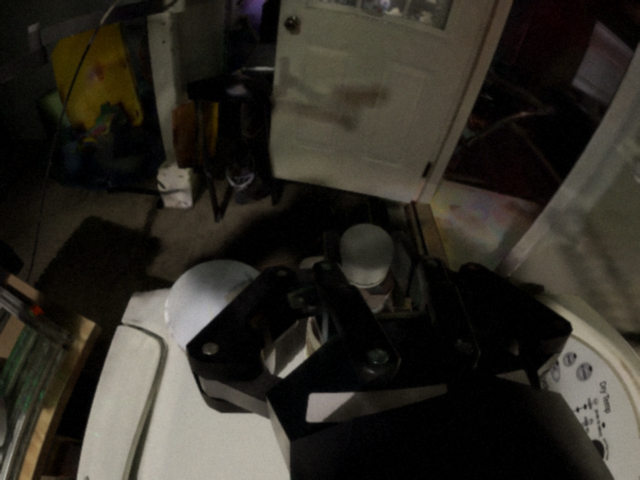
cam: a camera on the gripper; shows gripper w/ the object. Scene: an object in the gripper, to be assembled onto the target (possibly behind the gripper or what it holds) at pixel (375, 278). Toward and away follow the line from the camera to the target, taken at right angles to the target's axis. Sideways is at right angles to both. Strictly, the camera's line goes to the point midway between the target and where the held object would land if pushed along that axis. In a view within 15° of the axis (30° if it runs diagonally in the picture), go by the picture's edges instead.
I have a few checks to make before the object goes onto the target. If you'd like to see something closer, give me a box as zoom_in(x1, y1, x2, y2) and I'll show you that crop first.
zoom_in(300, 200, 410, 310)
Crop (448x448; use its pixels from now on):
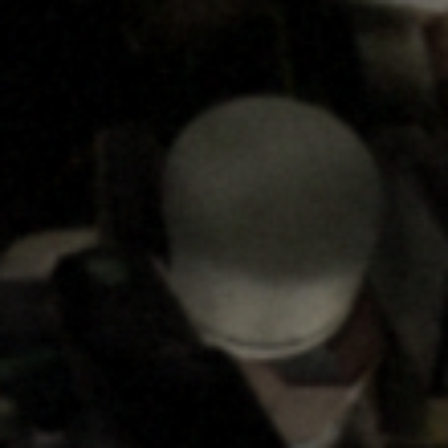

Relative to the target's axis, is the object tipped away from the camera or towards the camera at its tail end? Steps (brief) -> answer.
If it were straight, the object would be seen about 39° from end-on
It's seen about 30° from end-on
Its tail end leans 39 - 30 = 9° towards the camera, so its lower end points away from the camera
So: towards

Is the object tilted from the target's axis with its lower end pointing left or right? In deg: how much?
right, 2°

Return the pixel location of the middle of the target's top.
(308,318)

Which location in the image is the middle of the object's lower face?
(254,260)

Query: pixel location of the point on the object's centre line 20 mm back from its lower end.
(279,186)

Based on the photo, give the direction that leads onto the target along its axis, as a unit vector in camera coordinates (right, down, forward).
[-0.13, 0.65, 0.75]

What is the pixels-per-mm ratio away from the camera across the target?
5.3

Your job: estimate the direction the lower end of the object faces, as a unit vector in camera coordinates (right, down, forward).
[-0.04, 0.54, 0.84]

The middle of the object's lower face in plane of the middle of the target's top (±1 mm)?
no

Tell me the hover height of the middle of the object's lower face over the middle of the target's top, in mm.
9.9 mm

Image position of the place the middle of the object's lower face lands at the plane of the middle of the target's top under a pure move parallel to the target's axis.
(238,299)

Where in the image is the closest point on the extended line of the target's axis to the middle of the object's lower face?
(327,280)
